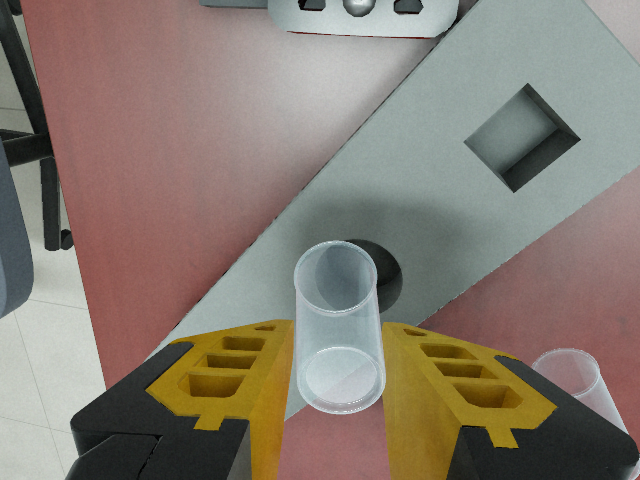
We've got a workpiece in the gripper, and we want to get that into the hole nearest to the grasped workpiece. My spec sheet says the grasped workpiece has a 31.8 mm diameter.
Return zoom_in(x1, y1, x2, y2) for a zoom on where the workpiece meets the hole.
zoom_in(240, 180, 500, 440)
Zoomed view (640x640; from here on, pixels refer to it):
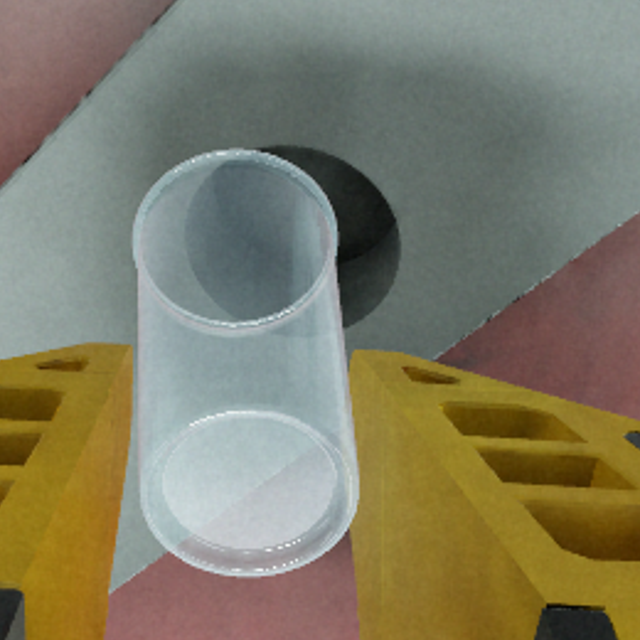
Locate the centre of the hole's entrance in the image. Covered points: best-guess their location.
x=290, y=245
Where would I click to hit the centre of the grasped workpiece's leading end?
x=234, y=241
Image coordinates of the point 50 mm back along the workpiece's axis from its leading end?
x=247, y=463
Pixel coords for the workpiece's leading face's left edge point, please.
x=134, y=219
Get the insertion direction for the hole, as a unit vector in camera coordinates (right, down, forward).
[0.21, -0.40, 0.89]
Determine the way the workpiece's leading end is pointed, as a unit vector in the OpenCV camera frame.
[0.01, -0.41, 0.91]
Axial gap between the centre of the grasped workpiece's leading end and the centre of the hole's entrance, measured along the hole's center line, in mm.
8.8 mm
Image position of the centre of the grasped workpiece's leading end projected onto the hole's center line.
x=283, y=272
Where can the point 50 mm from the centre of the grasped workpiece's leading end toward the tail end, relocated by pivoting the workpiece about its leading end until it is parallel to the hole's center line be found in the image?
x=156, y=454
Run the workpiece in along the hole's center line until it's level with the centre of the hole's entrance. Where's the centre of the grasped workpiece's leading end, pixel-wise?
x=244, y=215
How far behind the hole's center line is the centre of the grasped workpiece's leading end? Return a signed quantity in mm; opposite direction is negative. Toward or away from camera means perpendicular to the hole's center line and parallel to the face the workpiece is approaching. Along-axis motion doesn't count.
-2.7
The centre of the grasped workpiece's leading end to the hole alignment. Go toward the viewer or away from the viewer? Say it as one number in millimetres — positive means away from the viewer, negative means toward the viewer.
2.7
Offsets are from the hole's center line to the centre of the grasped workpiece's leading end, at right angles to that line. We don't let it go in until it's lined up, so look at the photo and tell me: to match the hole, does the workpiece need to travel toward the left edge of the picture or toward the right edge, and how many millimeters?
Toward the right edge, 8.6 mm
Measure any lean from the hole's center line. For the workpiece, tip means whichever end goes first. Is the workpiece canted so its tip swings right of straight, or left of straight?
Left
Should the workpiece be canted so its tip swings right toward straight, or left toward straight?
Right
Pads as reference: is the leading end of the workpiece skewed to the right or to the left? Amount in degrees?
left, 1 degree
